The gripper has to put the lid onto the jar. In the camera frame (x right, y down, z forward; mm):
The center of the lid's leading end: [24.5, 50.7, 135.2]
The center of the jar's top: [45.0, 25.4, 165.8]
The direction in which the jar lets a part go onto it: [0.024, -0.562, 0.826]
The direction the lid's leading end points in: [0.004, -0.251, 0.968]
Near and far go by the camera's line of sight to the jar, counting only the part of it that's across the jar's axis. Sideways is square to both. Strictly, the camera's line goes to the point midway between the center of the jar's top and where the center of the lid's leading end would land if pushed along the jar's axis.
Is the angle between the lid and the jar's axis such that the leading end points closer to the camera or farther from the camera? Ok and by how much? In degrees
farther, 19 degrees

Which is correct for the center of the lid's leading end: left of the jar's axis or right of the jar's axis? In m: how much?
left, 0.0198 m

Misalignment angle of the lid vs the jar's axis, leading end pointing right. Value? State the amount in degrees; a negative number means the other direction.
-6
